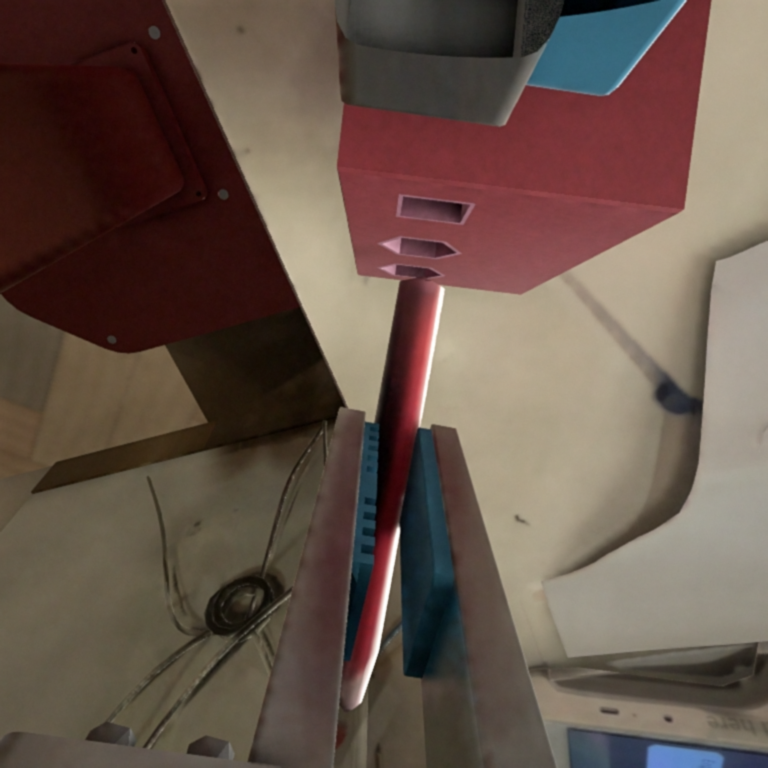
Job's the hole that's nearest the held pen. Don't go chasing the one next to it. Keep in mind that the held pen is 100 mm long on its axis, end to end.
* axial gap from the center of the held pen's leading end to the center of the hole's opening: 4.8 mm
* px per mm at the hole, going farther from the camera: 1.1
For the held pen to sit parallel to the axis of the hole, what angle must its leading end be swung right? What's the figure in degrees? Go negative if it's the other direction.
-3
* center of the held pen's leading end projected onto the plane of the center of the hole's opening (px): (426, 255)
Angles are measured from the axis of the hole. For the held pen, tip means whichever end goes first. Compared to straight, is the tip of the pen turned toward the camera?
No
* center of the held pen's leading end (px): (423, 276)
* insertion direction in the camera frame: [0.12, -0.99, -0.02]
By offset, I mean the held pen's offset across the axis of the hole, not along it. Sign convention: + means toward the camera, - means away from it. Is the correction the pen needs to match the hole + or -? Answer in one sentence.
The correction is +.
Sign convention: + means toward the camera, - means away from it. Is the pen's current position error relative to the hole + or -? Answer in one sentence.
The error is -.
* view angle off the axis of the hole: 77°
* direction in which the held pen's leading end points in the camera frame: [0.18, -0.98, 0.02]
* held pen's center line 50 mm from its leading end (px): (385, 492)
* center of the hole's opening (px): (419, 248)
